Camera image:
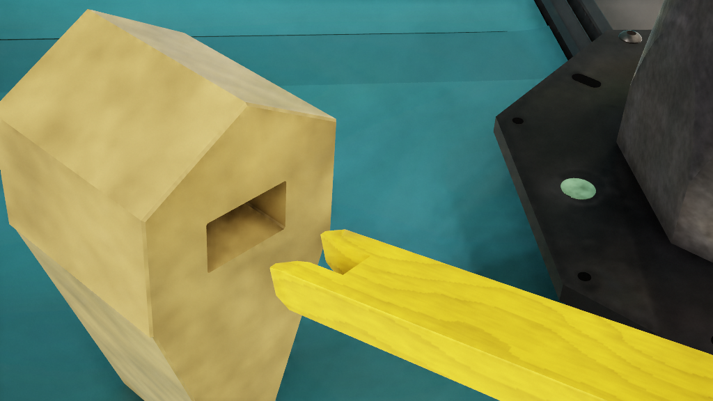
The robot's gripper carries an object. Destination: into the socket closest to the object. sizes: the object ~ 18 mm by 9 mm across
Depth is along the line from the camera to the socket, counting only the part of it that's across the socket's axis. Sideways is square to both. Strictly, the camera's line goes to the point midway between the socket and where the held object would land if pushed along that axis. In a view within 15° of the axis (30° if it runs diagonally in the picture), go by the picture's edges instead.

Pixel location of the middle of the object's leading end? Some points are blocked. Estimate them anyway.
[300, 262]
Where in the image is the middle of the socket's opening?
[247, 226]
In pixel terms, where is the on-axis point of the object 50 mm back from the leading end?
[503, 340]
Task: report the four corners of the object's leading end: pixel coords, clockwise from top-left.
[267, 266], [326, 228], [332, 259], [274, 298]
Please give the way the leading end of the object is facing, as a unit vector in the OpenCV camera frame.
[-0.72, -0.22, 0.66]
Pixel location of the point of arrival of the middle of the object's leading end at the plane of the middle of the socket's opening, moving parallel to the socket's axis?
[247, 226]
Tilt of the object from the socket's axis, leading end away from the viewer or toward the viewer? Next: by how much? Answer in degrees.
Away, 11.8°
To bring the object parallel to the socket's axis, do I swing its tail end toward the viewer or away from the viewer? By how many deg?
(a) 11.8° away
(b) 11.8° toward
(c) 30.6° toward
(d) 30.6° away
a
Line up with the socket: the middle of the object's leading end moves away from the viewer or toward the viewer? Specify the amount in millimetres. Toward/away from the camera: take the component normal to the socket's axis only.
0 mm
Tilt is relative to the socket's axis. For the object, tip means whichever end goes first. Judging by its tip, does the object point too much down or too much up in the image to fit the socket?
down
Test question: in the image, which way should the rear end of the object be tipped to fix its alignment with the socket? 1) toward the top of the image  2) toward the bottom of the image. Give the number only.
2
